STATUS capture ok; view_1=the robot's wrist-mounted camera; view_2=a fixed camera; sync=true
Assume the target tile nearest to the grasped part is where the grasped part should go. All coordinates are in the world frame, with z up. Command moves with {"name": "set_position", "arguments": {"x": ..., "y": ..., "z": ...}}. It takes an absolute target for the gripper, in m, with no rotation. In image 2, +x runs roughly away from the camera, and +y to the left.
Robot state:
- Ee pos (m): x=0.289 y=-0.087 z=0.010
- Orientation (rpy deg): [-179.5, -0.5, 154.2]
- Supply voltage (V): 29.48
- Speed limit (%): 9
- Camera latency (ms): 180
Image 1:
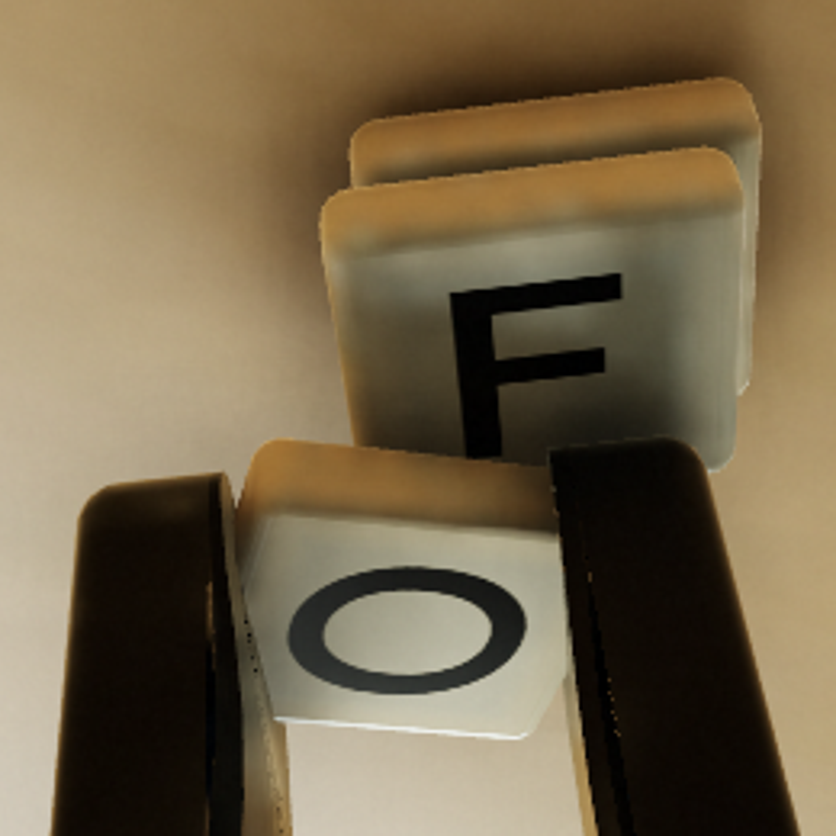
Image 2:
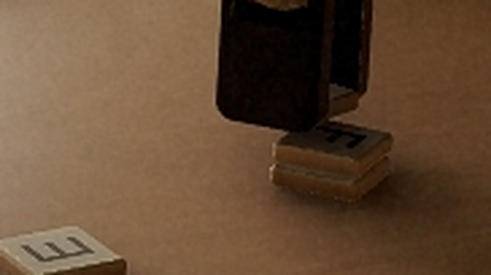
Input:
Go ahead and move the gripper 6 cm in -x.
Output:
{"name": "set_position", "arguments": {"x": 0.229, "y": -0.087, "z": 0.010}}
